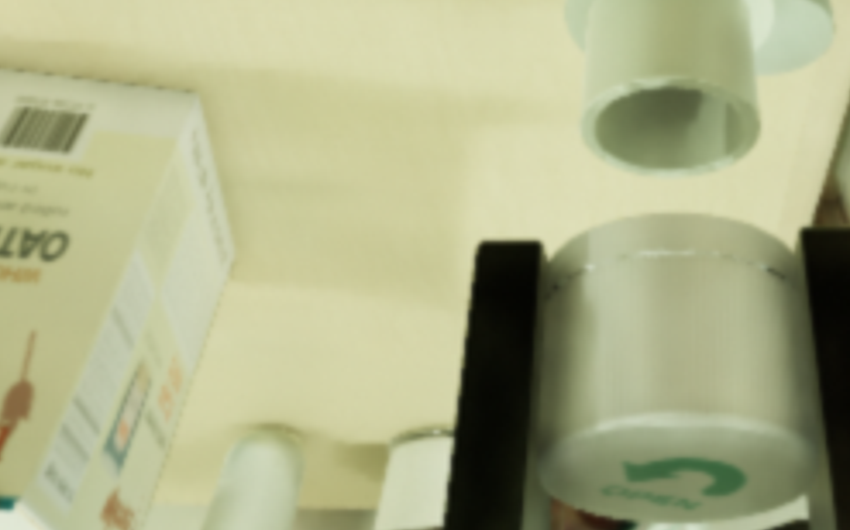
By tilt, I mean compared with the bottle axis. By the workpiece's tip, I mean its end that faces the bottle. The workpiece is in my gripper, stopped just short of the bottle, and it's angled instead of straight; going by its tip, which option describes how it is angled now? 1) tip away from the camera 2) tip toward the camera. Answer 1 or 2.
1

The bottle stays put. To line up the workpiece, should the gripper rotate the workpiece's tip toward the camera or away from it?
Rotate the tip 3° toward the camera.

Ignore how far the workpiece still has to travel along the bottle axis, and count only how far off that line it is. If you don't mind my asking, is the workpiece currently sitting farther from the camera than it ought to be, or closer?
closer
